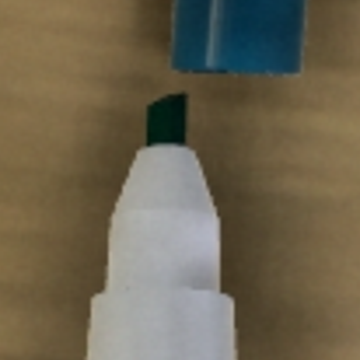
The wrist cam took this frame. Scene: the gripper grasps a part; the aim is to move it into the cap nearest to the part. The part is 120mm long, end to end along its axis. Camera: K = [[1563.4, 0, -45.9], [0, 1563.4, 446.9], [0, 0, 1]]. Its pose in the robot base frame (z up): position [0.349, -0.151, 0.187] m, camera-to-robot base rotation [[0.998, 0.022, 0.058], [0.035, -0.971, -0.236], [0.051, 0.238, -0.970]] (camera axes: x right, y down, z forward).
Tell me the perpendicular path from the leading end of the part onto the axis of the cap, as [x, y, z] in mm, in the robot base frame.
[6.4, 0.0, 3.3]
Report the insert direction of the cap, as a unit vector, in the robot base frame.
[0.00, 1.00, -0.01]
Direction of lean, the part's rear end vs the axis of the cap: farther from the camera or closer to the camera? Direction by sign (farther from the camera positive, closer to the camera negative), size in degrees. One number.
-18
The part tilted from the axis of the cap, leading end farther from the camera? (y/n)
Yes
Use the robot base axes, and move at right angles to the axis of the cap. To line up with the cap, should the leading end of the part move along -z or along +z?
+z
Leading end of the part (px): (171, 90)
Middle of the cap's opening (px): (235, 72)
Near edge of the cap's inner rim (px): (236, 71)
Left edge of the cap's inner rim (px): (176, 70)
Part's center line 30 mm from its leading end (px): (164, 350)
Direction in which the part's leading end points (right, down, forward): [0.04, -0.99, 0.10]
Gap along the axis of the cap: 2.1 mm
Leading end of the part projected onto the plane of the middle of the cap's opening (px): (172, 70)
